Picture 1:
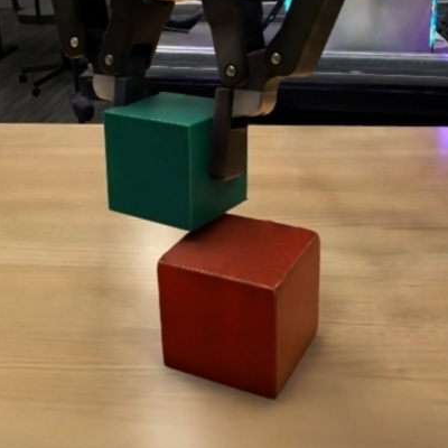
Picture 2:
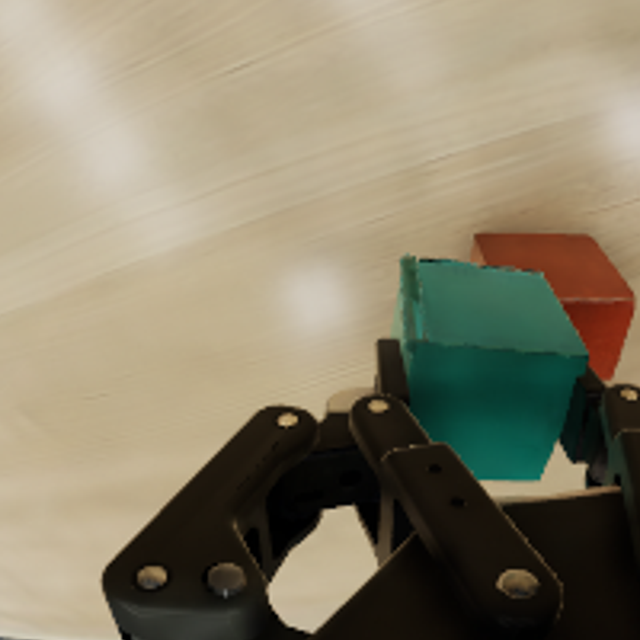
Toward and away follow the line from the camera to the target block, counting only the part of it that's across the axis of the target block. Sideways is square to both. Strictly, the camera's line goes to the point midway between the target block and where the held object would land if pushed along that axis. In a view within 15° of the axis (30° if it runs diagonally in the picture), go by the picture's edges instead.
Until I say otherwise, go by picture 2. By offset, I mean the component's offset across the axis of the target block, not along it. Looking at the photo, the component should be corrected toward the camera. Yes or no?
No
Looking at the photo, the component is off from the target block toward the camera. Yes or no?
Yes
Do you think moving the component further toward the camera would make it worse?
Yes
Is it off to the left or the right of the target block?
left
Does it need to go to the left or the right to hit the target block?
right
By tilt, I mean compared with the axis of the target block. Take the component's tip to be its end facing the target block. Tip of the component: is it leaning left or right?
Left.
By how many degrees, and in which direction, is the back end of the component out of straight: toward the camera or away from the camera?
3.8°, toward the camera
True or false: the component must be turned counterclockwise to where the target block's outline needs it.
True
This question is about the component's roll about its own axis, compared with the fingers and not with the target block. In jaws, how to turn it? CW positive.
-6.1°
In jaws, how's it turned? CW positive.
+6.1°
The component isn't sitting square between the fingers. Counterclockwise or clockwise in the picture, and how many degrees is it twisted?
Clockwise, 6.1°
